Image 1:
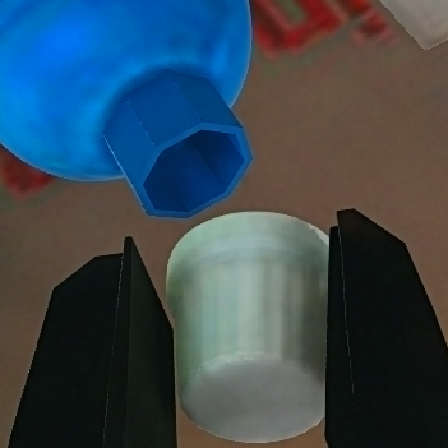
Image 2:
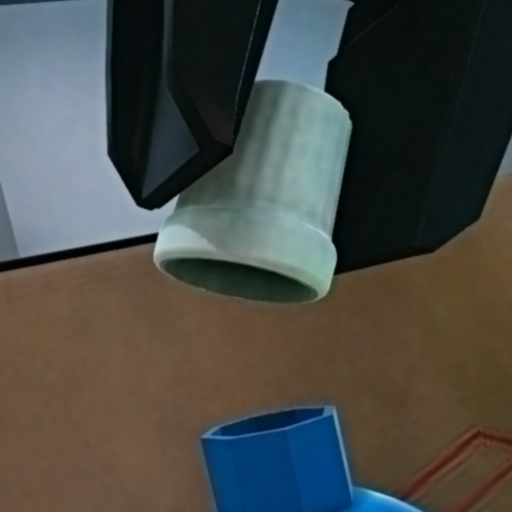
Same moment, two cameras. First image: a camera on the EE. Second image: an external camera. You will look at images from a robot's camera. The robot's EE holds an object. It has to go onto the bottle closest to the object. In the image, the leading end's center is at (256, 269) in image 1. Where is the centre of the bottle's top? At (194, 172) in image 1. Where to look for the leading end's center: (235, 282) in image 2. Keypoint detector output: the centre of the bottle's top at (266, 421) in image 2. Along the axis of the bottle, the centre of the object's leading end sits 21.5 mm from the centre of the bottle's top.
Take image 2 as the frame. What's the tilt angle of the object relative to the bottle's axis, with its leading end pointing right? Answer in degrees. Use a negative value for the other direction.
-27
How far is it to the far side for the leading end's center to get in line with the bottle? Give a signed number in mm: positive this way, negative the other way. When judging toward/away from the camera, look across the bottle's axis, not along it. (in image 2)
-0.1
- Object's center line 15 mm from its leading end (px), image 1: (255, 351)
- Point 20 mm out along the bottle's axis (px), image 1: (252, 261)
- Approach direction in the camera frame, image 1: [-0.45, -0.71, 0.54]
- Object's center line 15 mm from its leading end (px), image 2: (261, 180)
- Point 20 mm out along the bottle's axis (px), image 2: (237, 292)
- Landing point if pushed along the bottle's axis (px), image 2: (267, 421)
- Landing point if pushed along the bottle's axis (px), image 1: (194, 172)
